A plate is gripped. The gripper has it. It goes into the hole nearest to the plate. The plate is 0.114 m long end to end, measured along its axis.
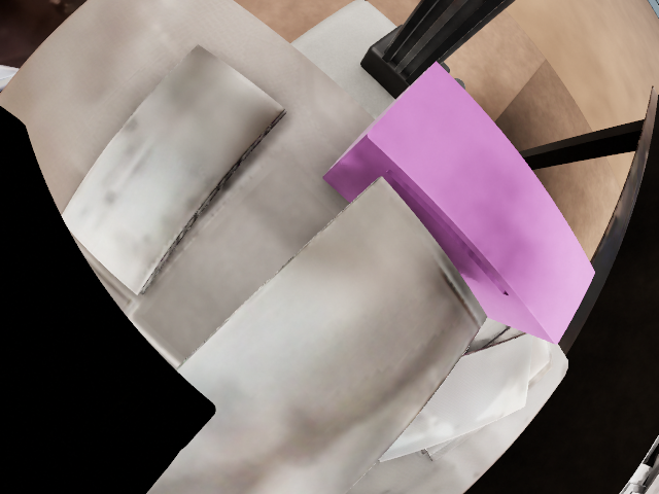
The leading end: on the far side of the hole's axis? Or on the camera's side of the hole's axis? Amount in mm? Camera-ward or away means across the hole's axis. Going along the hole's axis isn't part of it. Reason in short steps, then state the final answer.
Leading end at [440, 253], hole at [457, 238]
Gap along the axis ≈ 7.0 mm
Pushed straight in, it lands at [452, 236]
Its miss has a component of 0.4 px away from the camera
Scale that way ≈ 1.07 px/mm
Offset = 0.4 / 1.07 = 0.4 mm
Final answer: far side, 0.4 mm
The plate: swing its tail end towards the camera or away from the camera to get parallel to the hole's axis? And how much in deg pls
away, 16°
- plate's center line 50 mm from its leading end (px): [332, 379]
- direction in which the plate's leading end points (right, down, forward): [0.68, -0.66, 0.33]
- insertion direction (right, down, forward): [0.64, -0.76, 0.08]
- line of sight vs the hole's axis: 70°
